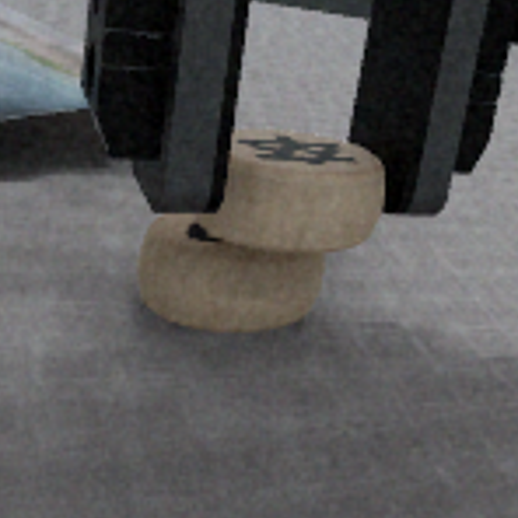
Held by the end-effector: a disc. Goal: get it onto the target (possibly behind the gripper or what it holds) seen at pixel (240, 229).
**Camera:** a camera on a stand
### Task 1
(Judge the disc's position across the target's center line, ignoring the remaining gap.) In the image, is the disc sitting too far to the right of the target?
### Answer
Yes

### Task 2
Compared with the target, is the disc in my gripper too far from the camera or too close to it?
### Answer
It's too close to the camera.

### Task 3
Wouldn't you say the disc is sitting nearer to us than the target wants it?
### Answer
Yes
